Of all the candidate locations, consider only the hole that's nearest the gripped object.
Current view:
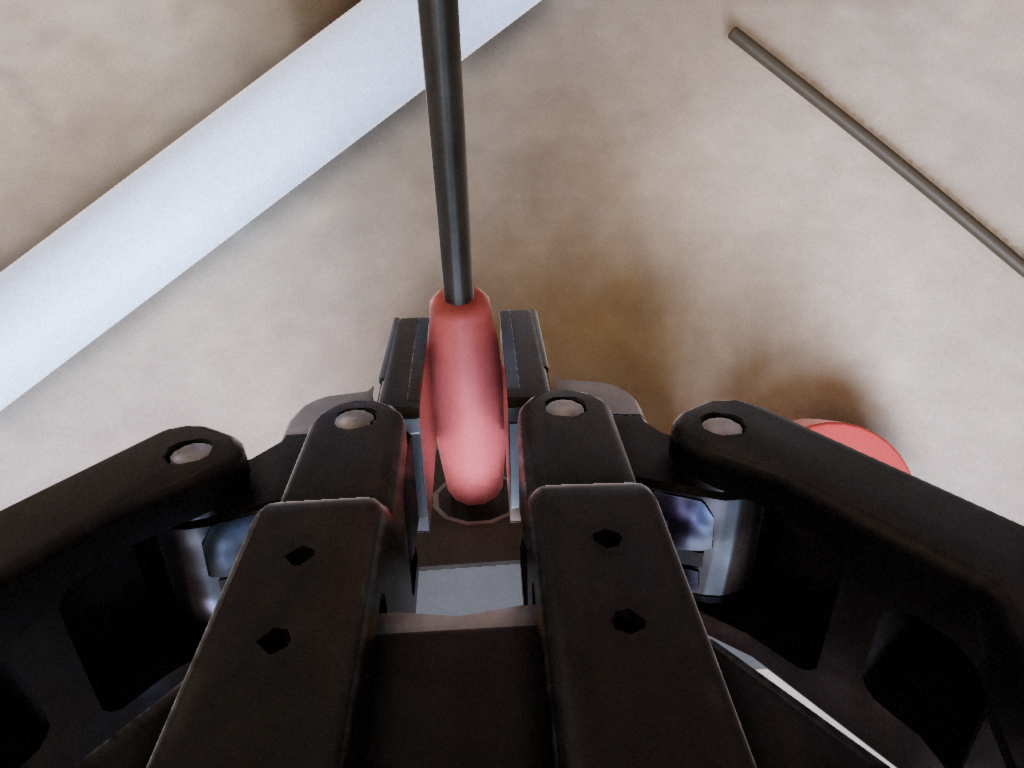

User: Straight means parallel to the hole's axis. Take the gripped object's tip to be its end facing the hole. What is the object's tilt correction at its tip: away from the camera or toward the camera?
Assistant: The tip needs 20° toward the camera.
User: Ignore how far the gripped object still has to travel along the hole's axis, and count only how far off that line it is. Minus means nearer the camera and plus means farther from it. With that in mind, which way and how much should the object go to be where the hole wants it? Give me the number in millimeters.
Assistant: +0.6 mm
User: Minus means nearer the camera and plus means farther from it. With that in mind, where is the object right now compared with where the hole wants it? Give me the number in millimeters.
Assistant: -0.6 mm
